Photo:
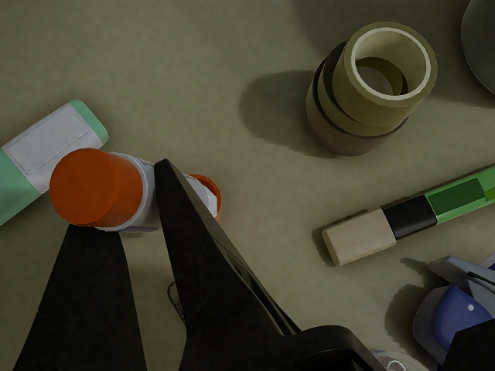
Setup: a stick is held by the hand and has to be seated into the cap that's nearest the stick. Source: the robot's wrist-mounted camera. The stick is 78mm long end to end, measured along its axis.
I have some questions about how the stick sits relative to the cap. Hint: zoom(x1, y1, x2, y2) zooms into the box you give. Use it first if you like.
zoom(110, 120, 290, 300)
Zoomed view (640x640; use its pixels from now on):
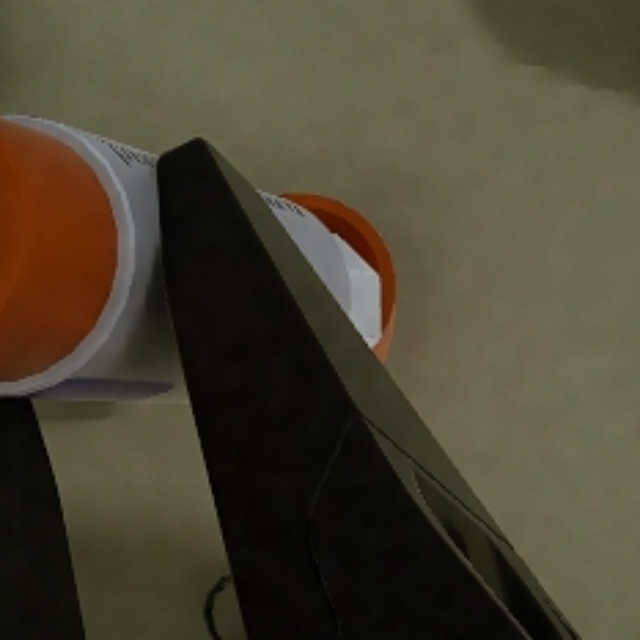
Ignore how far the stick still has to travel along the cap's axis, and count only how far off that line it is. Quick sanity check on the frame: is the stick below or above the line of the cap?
Below
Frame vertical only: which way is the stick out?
Toward the bottom
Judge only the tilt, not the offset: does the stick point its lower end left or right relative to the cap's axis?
Right
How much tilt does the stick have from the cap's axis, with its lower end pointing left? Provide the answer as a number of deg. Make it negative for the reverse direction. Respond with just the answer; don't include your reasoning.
-18
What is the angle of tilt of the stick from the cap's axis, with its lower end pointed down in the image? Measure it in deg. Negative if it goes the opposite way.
-10
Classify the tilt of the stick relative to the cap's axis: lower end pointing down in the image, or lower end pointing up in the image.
Up
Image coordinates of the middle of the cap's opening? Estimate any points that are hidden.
[297, 286]
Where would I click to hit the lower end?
[309, 310]
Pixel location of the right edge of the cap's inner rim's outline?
[382, 287]
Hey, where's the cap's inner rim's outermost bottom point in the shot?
[295, 369]
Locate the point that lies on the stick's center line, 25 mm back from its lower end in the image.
[217, 293]
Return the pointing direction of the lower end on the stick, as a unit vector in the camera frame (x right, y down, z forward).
[0.25, 0.10, 0.96]
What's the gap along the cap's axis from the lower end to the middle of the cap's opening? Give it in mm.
Hard to tell when looking along the axis: about 3 to 24 mm. A look from the side would settle it.
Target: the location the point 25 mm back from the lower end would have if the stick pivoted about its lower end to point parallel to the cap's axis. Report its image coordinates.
[303, 244]
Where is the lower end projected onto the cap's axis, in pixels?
[296, 272]
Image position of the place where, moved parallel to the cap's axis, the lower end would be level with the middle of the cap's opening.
[310, 323]
